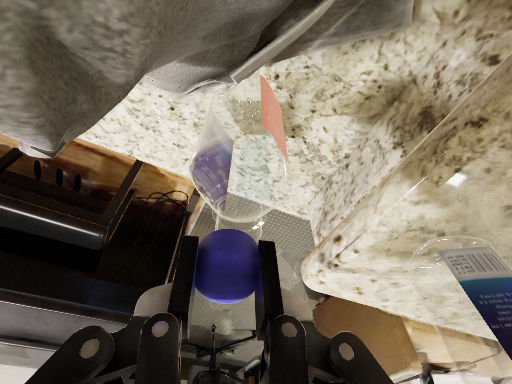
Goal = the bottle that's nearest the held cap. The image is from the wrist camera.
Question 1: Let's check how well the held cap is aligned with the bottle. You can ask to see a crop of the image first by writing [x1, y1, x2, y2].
[160, 180, 310, 330]
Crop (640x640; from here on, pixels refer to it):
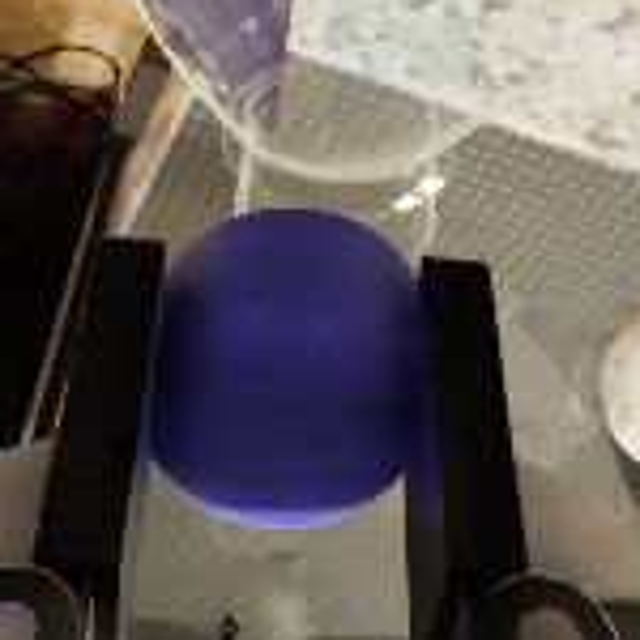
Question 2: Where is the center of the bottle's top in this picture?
(334, 224)
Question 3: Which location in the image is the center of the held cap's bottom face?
(292, 314)
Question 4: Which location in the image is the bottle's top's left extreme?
(232, 218)
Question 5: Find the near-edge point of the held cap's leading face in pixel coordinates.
(299, 205)
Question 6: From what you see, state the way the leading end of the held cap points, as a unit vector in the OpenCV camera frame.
[-0.05, -0.45, 0.89]
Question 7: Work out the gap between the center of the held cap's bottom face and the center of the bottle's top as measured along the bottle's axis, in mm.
12 mm
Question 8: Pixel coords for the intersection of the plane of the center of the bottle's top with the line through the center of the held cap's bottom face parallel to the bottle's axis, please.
(299, 234)
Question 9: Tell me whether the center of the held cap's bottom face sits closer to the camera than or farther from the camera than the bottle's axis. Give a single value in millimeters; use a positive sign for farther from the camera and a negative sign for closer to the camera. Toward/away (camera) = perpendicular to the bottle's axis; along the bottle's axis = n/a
2
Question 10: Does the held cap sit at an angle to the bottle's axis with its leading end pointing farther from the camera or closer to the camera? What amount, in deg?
Farther, 14 degrees
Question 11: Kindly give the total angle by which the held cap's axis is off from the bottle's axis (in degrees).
14 degrees
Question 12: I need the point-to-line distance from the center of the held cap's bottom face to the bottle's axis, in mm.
5 mm
